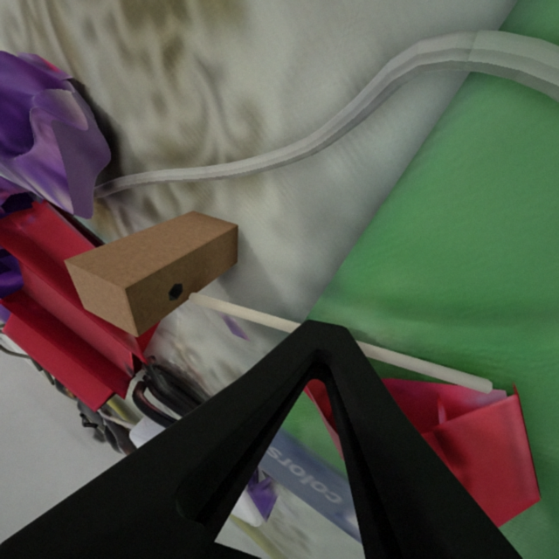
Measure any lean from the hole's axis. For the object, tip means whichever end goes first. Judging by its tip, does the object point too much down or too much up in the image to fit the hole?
down
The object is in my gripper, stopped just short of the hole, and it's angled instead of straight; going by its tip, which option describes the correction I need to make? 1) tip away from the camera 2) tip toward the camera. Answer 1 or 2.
1
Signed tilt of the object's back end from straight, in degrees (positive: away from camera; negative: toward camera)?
+2°
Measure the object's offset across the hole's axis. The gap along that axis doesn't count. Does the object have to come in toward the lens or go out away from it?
in
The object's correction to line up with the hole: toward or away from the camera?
Toward
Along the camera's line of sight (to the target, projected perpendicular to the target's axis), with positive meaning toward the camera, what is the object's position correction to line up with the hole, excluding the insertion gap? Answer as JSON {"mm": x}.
{"mm": 9}
